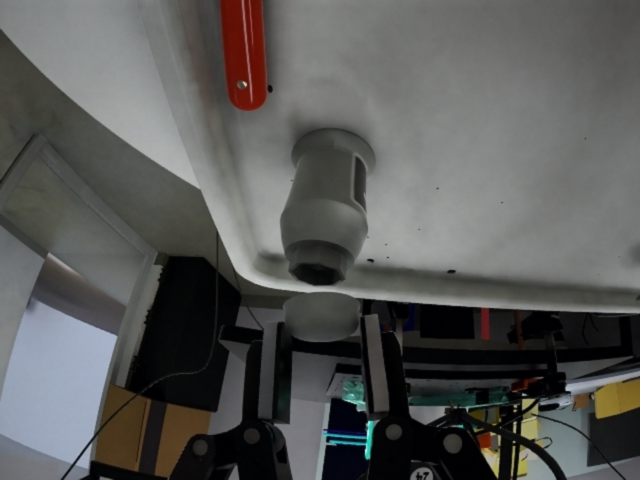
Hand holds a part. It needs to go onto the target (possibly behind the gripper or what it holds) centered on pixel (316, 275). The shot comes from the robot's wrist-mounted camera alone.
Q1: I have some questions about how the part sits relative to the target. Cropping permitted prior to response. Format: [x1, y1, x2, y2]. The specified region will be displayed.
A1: [260, 220, 420, 380]
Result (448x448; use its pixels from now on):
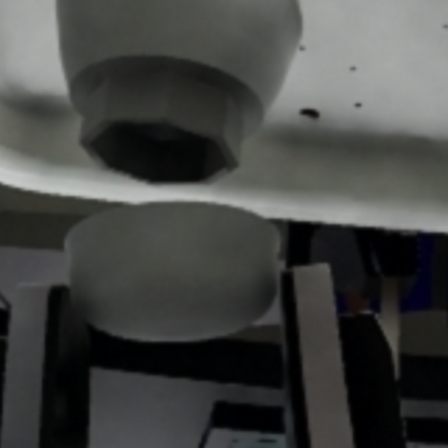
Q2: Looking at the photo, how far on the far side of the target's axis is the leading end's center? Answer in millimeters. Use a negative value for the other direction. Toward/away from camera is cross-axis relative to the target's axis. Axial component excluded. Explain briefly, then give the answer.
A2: Leading end at (172, 246), target at (159, 154)
Gap along the axis ≈ 14.8 mm
Pushed straight on, it lands at (185, 150)
Its miss has a component of 7.7 px toward the camera
Scale that way ≈ 2.91 px/mm
Offset = 7.7 / 2.91 = 2.6 mm
Answer: -2.6
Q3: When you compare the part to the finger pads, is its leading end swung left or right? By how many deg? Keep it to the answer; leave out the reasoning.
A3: 0°
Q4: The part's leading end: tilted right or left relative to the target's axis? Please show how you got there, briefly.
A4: Leading end at (172, 246)
10 mm back along its center line: (174, 315)
If it were straight, that would be at (163, 315)
The difference has a component of 10.5 px right
At about 7.5 px/mm, that's 10.5 / 7.5 = 1.4 mm
Its tail end leans asin(1.4 / 10) = 8° that way, so its leading end points left
Answer: Left
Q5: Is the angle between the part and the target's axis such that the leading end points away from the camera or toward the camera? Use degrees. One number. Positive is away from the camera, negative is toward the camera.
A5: 3
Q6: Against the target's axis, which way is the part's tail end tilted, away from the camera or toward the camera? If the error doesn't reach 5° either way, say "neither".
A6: neither
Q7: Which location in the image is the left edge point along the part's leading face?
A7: (64, 244)
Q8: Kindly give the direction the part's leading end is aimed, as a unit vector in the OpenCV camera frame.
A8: [-0.02, -0.82, 0.57]
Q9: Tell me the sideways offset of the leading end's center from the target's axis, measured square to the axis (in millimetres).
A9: 4.5 mm
